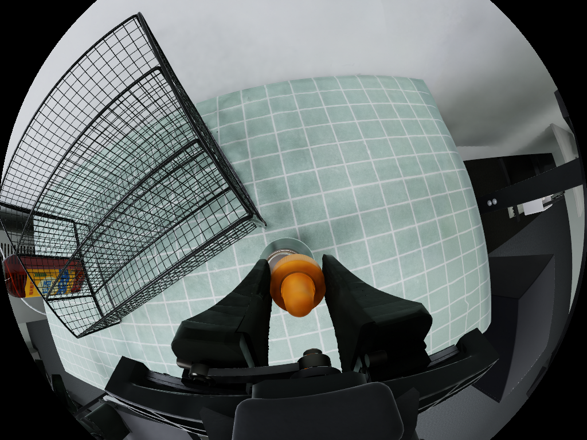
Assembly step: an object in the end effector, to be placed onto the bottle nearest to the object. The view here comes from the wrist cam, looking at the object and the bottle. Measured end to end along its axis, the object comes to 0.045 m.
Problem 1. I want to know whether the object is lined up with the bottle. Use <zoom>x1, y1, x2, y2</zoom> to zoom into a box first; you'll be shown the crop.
<zoom>230, 230, 330, 330</zoom>
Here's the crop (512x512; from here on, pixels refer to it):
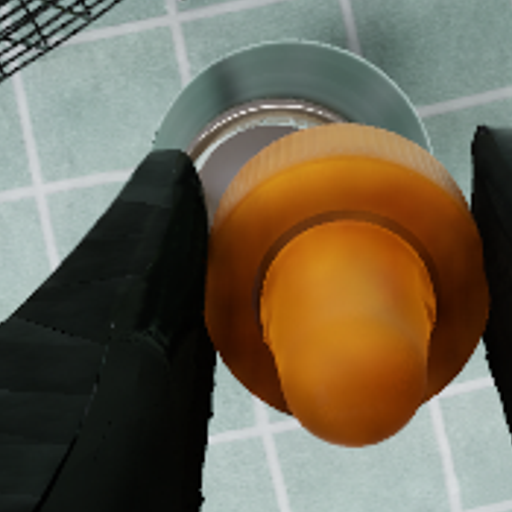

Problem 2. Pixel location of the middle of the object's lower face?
[343, 252]

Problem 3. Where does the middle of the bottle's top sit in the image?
[278, 211]

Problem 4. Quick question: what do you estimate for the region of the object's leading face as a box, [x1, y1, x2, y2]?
[211, 123, 474, 373]

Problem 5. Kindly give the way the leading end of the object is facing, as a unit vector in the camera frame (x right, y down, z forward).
[-0.01, 0.02, 1.00]

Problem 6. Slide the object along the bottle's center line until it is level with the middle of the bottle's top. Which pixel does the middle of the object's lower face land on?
[340, 229]

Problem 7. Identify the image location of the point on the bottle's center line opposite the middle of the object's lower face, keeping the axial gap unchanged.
[269, 230]

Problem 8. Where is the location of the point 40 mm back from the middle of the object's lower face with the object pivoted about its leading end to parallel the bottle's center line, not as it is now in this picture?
[351, 320]

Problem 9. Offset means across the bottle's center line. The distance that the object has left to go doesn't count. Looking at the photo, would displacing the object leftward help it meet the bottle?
Yes

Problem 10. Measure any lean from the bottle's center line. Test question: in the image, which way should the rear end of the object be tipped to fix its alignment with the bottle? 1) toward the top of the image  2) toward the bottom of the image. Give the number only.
1

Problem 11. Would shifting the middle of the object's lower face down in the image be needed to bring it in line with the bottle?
no

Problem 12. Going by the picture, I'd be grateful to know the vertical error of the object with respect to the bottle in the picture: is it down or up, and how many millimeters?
Down, 2.6 mm

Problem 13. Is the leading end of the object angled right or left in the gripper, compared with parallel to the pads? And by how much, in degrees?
right, 1 deg
